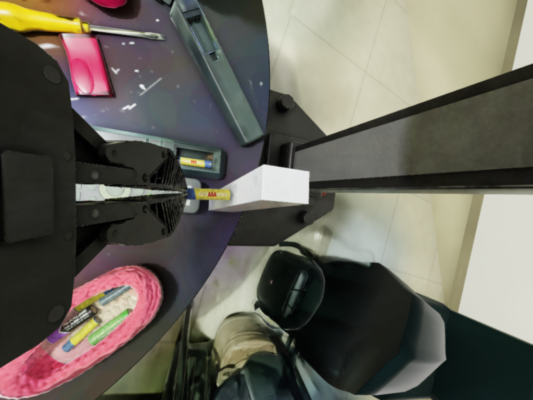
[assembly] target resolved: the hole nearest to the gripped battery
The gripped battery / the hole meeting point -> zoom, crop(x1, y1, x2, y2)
crop(170, 160, 270, 260)
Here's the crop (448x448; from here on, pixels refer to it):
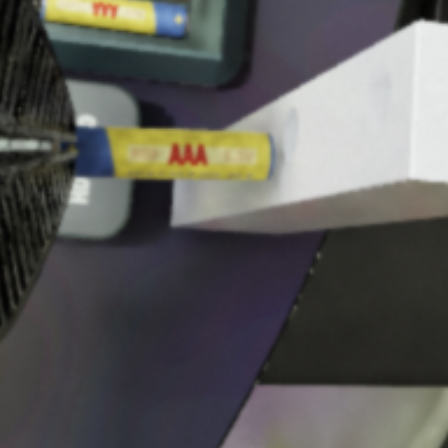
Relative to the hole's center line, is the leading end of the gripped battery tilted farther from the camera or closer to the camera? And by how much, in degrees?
1 deg closer
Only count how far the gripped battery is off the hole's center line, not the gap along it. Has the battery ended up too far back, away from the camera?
Yes
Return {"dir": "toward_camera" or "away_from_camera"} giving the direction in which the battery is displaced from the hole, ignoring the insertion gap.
{"dir": "away_from_camera"}
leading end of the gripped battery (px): [270, 156]
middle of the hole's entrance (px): [290, 134]
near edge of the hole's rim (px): [298, 134]
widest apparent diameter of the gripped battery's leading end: 48 px
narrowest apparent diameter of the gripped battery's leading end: 11 px
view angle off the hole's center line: 75 deg
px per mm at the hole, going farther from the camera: 1.3
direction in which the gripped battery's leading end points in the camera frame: [0.93, 0.02, 0.38]
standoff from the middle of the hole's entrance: 2.1 mm
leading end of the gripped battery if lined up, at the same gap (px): [281, 133]
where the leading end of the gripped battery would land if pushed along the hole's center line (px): [279, 157]
